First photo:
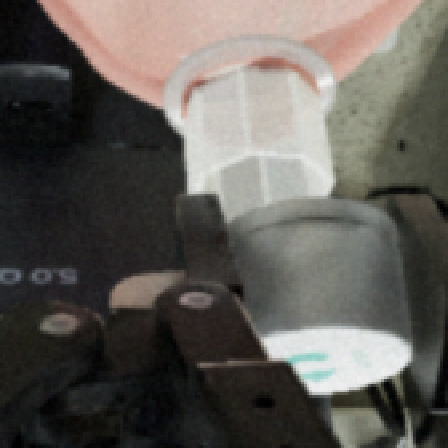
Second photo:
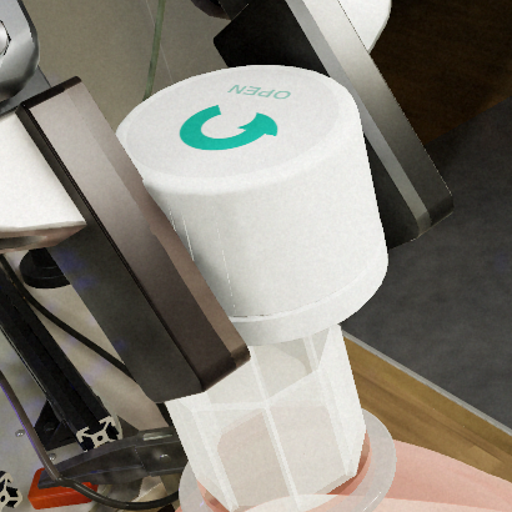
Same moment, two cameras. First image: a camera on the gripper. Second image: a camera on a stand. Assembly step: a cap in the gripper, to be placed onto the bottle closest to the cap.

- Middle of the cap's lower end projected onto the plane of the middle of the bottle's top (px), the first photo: [298, 196]
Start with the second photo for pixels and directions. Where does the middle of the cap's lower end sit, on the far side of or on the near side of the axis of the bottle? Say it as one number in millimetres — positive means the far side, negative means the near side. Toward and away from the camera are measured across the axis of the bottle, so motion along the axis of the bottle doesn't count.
3
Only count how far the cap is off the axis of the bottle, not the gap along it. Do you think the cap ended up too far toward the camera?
No
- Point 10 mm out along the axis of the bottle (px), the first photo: [266, 241]
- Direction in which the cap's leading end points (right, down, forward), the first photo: [-0.01, -0.86, 0.50]
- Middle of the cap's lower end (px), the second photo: [272, 272]
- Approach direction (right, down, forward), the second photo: [0.12, 0.74, 0.67]
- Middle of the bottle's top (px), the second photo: [248, 351]
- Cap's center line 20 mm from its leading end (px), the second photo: [238, 142]
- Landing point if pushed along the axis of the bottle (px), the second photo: [288, 329]
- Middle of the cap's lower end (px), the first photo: [304, 240]
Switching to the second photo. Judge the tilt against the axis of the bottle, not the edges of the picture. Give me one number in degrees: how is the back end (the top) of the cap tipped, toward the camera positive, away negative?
+3.8°
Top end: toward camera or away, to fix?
away
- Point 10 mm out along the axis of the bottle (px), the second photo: [229, 292]
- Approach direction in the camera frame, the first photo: [-0.02, -0.83, 0.56]
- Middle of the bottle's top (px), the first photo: [260, 194]
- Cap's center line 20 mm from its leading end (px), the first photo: [317, 347]
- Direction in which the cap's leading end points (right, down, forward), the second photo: [0.09, 0.70, 0.71]
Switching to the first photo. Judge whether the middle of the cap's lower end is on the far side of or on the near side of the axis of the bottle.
Far side
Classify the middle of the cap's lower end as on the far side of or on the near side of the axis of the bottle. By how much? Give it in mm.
Far side, 2 mm
